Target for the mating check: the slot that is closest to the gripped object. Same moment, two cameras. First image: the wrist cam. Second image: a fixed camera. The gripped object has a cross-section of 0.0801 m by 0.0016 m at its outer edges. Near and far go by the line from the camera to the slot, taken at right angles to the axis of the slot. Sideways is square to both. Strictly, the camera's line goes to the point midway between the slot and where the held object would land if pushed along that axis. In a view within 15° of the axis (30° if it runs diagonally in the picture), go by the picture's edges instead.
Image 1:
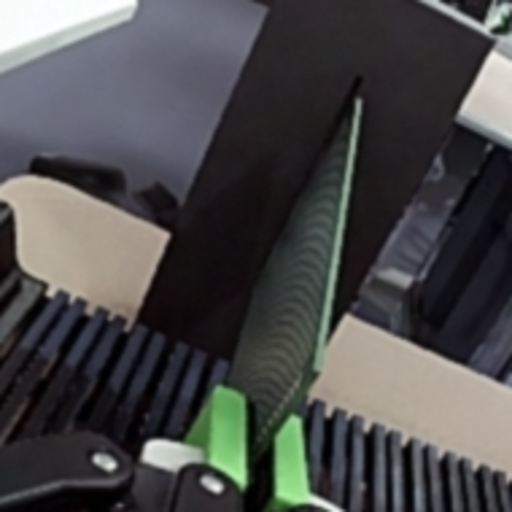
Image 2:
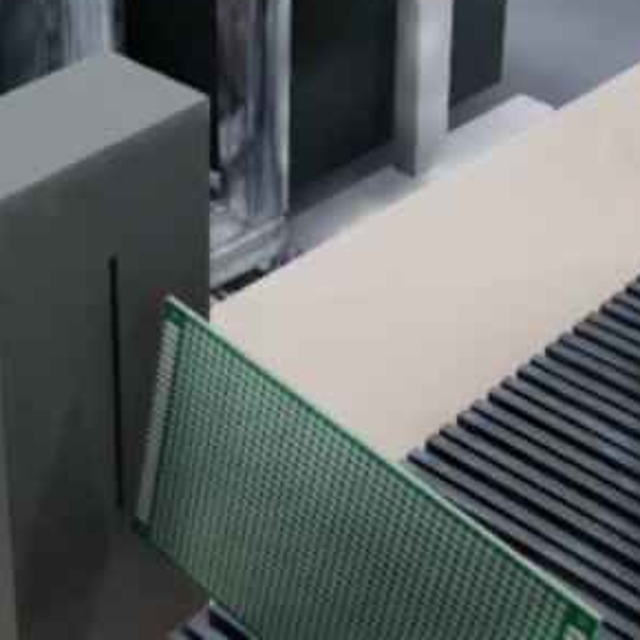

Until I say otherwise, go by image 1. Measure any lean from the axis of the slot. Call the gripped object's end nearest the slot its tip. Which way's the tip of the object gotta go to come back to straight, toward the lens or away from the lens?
Away
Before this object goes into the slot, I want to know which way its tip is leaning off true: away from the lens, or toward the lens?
Toward the lens
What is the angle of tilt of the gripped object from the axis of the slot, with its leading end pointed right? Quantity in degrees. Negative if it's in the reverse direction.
+1
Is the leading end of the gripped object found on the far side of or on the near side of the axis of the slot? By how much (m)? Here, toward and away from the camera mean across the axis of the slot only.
0.002 m to the far side
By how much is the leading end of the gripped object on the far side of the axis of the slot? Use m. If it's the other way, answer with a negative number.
+0.002
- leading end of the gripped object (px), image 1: (305,197)
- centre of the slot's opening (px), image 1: (309,180)
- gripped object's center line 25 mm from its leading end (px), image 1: (295,238)
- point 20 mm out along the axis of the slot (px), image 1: (304,201)
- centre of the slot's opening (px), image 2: (116,391)
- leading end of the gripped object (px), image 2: (149,417)
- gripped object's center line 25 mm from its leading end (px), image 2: (222,476)
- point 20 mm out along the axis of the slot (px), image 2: (172,427)
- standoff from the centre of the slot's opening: 0.011 m
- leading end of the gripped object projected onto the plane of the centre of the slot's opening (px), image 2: (118,396)
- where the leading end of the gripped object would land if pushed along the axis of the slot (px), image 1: (307,185)
